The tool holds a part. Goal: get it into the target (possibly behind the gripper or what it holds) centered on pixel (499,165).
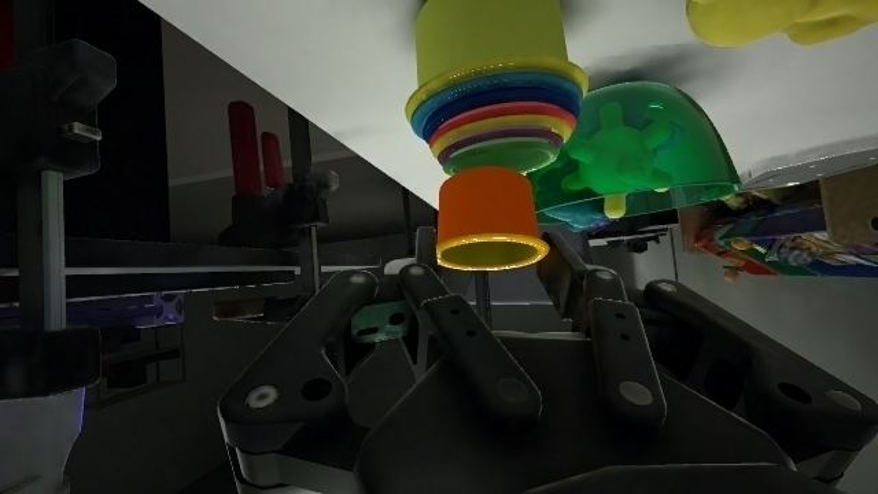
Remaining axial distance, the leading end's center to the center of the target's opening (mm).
10.8 mm

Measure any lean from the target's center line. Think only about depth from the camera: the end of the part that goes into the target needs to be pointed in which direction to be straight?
Toward the camera

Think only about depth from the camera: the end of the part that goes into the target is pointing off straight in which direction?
Away from the camera

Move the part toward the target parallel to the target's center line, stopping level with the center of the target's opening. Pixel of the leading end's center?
(482, 163)

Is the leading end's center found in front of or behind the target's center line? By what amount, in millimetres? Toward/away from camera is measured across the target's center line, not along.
Unclear from this view: probably between 16.0 mm in front and 4.0 mm in front. I'd look again from closer, or from another side.

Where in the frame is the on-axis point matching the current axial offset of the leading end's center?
(502, 187)

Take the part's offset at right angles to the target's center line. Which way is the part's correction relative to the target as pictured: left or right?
Right

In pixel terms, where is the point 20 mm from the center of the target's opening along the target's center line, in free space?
(504, 206)

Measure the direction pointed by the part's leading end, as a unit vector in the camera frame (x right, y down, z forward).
[-0.01, -0.95, 0.30]

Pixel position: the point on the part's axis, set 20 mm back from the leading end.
(486, 226)

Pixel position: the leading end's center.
(484, 186)

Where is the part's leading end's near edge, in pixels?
(481, 164)

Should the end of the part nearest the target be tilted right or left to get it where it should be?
left

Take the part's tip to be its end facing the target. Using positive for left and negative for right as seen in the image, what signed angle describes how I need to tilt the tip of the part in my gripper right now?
2°
